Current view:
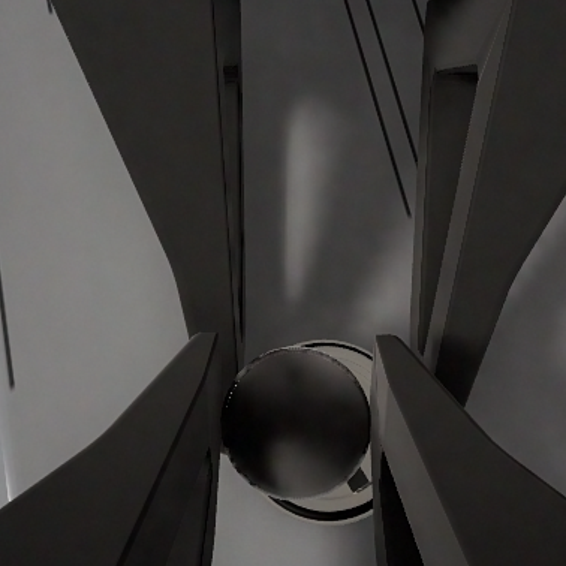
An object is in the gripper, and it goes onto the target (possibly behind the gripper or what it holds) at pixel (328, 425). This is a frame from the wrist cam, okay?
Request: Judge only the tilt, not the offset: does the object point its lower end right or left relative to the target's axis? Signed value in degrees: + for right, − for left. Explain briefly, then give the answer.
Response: Lower end at (295, 420)
10 mm back along its center line: (296, 435)
If it were straight, that would be at (298, 412)
The difference has a component of 2.2 px left
At about 8.07 px/mm, that's 2.2 / 8.07 = 0.3 mm
Its upper end leans asin(0.3 / 10) = 2° that way, so its lower end points right
So: 2
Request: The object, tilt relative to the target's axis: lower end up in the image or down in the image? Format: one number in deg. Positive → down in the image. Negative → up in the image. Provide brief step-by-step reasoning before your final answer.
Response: Lower end at (295, 420)
10 mm back along its center line: (296, 435)
If it were straight, that would be at (298, 412)
The difference has a component of 22.2 px down in the image
At about 8.29 px/mm, that's 22.2 / 8.29 = 2.7 mm
Its upper end leans asin(2.7 / 10) = 16° that way, so its lower end points up in the image
So: -16
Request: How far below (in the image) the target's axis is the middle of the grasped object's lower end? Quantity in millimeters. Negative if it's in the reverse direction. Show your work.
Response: Lower end at (295, 420), target at (328, 425)
Gap along the axis ≈ 19.8 mm
Pushed straight on, it lands at (292, 432)
Its miss has a component of 7.0 px down in the image
Scale that way ≈ 6.58 px/mm
Offset = 7.0 / 6.58 = 1.1 mm
So: 1.1
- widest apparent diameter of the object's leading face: 151 px
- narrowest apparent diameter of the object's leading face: 147 px
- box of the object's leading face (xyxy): [222, 345, 369, 495]
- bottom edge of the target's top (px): (330, 511)
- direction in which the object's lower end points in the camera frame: [0.03, 0.07, 1.00]
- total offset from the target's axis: 5.7 mm
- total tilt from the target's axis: 16°
